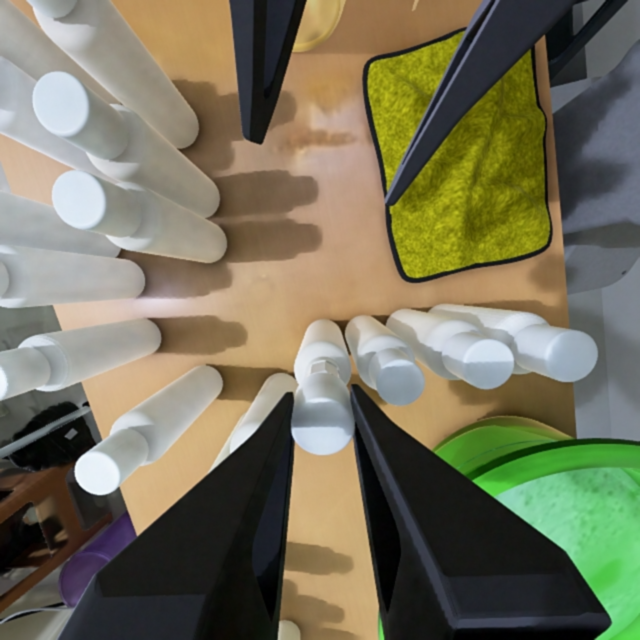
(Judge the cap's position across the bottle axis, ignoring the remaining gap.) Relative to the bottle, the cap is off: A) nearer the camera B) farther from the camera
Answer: A
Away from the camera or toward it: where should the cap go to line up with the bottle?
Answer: Away from it
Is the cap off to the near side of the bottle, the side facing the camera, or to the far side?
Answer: near
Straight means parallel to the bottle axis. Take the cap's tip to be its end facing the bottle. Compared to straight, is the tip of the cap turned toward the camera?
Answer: Yes
